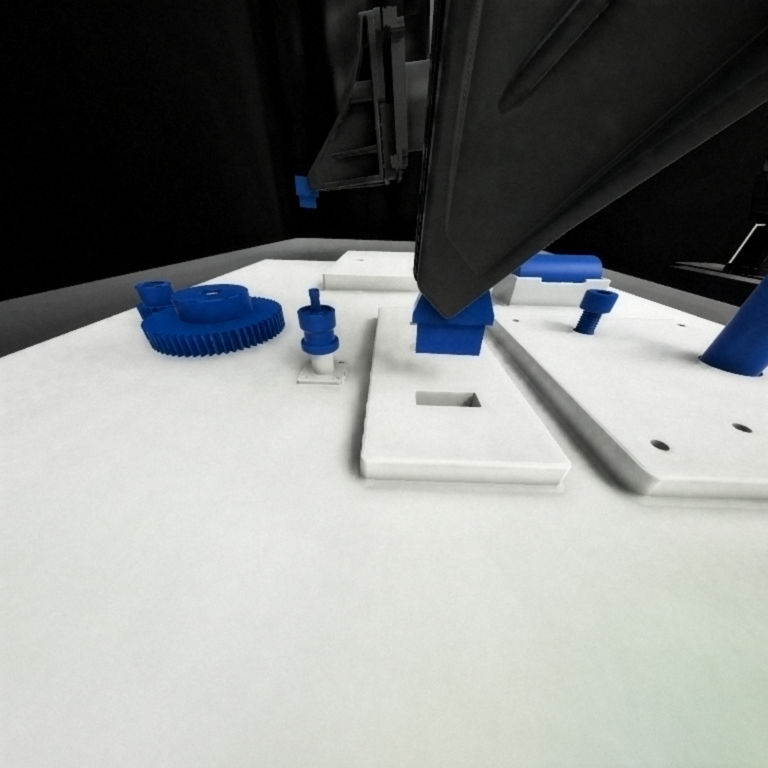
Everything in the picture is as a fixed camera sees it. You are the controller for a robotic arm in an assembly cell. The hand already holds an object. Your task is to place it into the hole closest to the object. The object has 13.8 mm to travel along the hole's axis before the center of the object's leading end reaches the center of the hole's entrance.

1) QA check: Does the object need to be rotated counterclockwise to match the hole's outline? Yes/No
Yes
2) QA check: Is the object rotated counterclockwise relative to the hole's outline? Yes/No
No
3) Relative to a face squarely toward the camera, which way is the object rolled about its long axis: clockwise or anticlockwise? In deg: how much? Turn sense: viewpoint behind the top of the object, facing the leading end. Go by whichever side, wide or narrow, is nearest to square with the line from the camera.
Anticlockwise, 6 deg
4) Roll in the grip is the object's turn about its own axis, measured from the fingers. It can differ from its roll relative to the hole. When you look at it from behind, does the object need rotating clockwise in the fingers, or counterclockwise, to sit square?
counterclockwise
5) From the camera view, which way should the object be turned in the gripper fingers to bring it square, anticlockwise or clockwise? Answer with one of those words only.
anticlockwise
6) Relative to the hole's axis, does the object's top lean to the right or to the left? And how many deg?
Left, 2 deg
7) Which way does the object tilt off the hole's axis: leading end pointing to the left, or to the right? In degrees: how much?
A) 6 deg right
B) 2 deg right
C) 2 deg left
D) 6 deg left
B
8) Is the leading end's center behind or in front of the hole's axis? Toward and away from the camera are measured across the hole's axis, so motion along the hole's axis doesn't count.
Behind
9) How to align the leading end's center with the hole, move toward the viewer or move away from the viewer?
Toward
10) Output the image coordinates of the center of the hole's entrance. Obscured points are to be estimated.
(446, 398)
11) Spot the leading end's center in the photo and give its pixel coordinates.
(446, 349)
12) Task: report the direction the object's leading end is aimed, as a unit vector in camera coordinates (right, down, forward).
[0.02, 0.83, 0.56]
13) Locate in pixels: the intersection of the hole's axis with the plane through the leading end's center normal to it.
(454, 358)
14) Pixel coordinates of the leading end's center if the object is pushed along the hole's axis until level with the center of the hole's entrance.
(439, 387)
